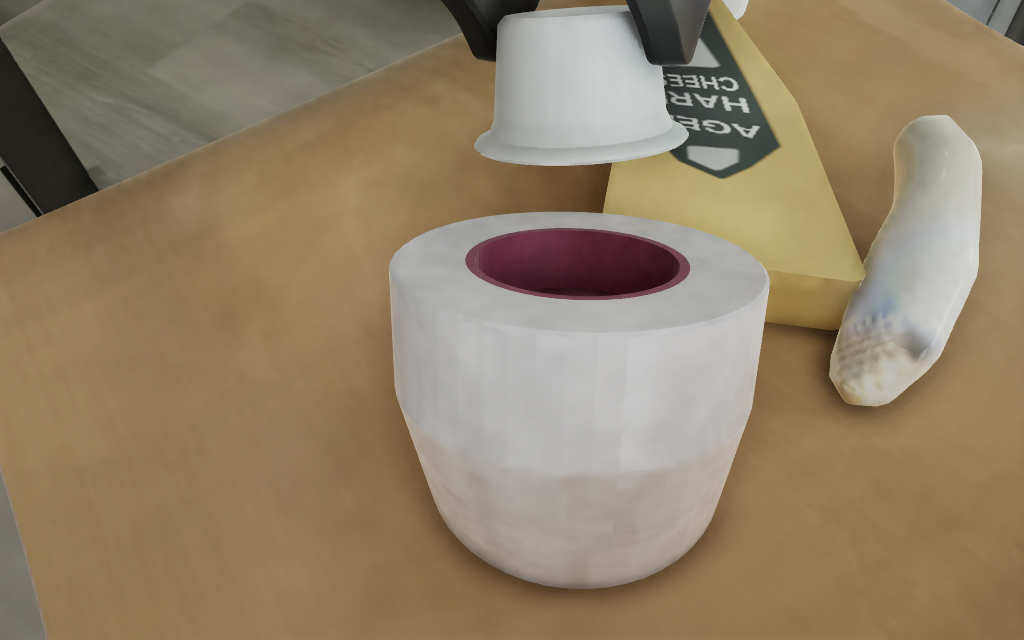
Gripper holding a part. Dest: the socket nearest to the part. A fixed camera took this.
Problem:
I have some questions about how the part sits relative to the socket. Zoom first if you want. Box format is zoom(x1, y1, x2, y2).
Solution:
zoom(370, 0, 900, 530)
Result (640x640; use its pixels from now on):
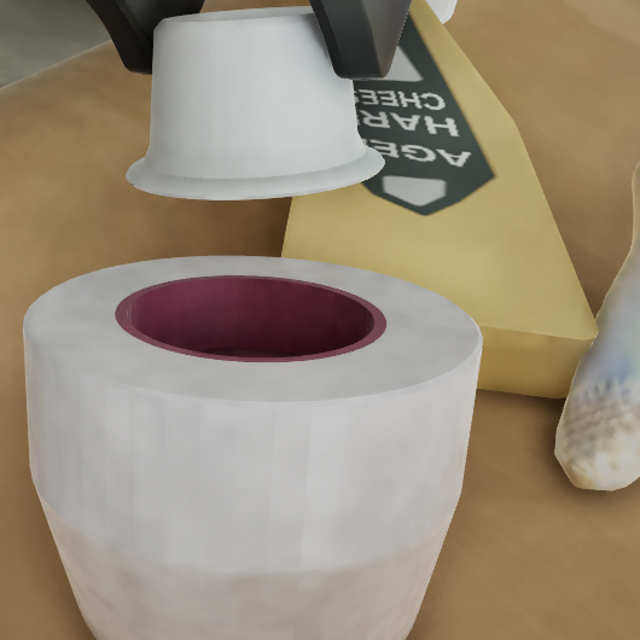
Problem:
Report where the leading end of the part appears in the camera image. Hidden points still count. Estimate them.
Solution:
(253, 170)
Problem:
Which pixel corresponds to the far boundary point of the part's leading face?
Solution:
(254, 146)
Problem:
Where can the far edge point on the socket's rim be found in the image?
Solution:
(251, 278)
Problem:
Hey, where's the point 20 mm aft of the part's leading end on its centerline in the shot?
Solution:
(248, 30)
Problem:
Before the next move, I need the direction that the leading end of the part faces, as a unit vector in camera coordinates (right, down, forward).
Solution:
[0.07, 0.91, 0.40]
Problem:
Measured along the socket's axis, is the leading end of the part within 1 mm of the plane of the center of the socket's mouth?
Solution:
no
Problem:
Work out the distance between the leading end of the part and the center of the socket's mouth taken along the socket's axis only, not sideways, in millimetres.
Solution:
23 mm
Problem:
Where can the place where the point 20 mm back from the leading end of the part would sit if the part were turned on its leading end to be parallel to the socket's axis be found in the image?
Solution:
(260, 30)
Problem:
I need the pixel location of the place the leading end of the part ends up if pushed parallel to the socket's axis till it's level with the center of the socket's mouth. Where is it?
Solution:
(247, 316)
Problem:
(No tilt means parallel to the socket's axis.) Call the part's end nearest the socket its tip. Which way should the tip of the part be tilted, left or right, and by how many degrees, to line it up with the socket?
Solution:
Left, 5 degrees
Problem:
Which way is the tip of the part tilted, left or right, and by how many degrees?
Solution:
Right, 5 degrees
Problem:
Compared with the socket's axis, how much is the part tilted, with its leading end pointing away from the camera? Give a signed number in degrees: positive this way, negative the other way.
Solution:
1
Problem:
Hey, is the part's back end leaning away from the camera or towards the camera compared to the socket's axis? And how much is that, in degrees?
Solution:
towards, 1°
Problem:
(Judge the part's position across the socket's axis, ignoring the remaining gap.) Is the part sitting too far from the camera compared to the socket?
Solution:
No
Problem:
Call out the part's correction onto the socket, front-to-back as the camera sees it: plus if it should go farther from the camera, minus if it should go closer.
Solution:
+2 mm
